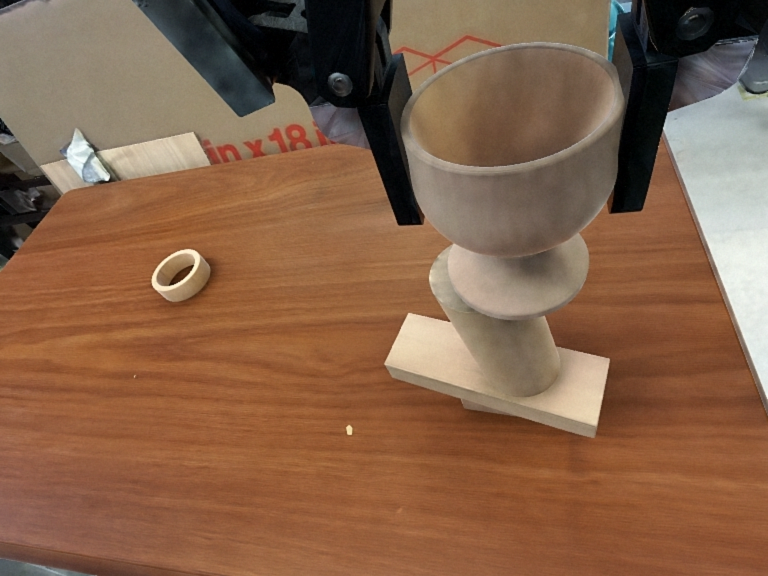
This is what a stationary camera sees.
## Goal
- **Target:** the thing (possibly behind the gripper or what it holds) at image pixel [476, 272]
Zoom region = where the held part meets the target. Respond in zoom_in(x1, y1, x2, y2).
zoom_in(300, 40, 630, 370)
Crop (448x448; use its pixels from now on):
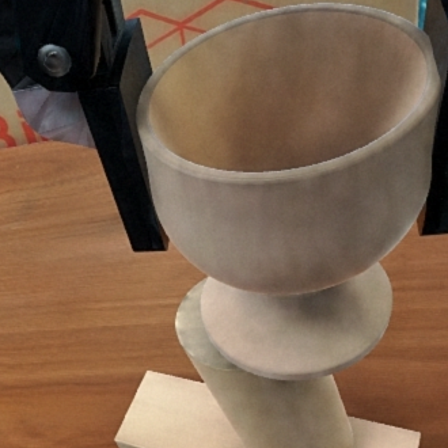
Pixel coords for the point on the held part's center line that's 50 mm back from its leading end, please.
(281, 122)
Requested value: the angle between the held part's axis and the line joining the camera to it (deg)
38.1°
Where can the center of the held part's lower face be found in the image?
(292, 306)
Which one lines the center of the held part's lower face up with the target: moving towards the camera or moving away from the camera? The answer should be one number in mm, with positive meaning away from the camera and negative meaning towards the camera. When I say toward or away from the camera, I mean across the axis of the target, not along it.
1.2
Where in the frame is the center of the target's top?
(239, 315)
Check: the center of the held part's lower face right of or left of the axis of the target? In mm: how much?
right, 12.2 mm
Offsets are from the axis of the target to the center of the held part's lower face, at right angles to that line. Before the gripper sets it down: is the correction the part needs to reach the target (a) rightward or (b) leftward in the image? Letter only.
b
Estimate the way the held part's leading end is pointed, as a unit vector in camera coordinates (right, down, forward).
[0.26, 0.58, 0.77]
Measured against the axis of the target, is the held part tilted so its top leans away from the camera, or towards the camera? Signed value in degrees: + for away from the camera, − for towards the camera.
-1.3
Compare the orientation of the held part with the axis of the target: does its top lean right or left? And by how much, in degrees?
right, 1.0°
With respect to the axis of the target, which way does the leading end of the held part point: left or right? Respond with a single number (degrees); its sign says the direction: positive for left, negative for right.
1.0
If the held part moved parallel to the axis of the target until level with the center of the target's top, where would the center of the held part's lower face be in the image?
(293, 311)
